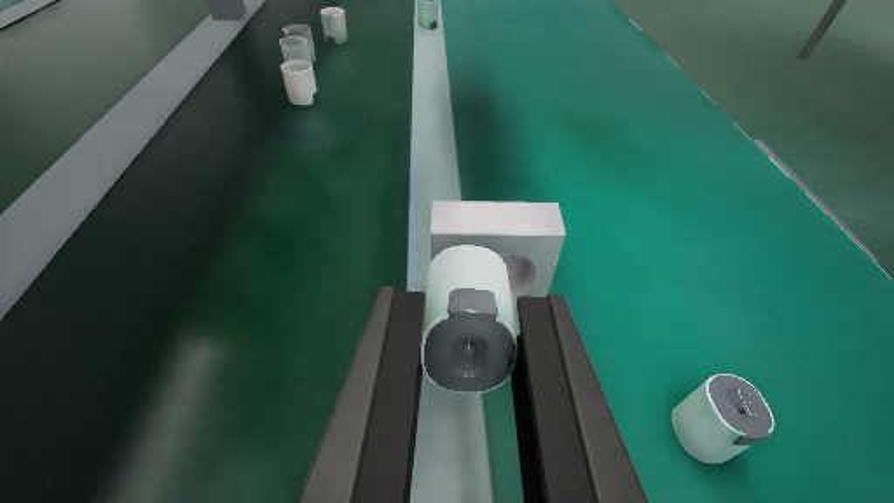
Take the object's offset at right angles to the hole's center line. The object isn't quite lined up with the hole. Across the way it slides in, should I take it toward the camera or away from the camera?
away
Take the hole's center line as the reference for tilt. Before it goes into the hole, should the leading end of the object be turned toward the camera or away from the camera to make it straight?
toward
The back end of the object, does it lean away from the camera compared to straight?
No
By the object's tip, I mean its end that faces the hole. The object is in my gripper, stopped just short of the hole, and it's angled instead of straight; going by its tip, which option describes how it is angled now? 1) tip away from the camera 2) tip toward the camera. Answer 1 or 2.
1
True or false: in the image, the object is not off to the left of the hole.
False
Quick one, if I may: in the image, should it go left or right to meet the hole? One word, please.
right
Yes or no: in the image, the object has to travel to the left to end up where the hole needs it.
No
